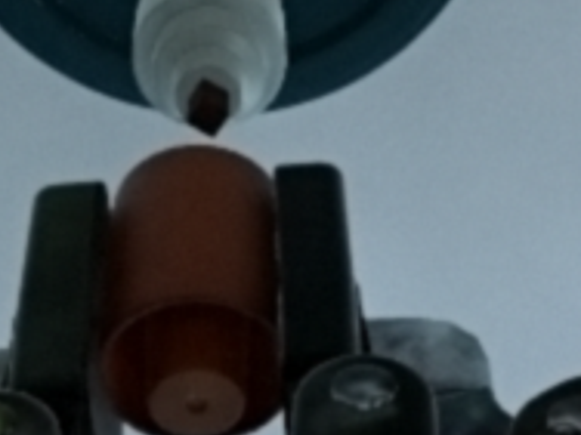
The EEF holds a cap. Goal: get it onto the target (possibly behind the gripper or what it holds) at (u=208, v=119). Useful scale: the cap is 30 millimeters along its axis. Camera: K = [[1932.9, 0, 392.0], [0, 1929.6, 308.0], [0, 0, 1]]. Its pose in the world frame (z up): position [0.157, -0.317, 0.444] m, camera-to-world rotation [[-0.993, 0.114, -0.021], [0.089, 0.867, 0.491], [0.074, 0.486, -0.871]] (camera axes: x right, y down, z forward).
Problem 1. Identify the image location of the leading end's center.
(198, 212)

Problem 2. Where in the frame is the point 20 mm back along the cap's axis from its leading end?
(197, 334)

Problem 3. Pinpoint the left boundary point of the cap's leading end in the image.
(112, 210)

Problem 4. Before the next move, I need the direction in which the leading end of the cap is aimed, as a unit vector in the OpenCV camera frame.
[-0.07, -0.64, 0.77]

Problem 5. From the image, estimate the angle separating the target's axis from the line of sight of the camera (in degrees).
23

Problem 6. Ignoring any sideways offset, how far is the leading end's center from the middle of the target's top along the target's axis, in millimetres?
7 mm

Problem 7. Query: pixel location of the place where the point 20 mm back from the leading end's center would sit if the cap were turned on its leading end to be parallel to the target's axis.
(196, 303)

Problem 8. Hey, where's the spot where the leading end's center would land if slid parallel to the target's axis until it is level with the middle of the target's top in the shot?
(199, 184)

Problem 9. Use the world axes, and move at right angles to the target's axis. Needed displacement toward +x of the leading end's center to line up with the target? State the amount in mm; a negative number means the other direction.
-2

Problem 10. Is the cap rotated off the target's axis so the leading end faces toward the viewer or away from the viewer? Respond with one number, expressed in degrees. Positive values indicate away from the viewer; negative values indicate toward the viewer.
-11

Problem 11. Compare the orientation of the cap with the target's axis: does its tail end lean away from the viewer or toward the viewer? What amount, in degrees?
11° away

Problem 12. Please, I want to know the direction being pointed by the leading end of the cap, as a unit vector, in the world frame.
[-0.02, -0.18, -0.98]

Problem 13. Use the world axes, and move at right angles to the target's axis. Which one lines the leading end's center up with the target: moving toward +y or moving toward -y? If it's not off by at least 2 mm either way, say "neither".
-y

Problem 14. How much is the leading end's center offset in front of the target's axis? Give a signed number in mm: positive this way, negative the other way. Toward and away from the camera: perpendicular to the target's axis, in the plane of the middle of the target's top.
-8

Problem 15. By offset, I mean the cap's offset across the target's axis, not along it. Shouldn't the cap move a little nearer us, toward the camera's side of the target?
Yes
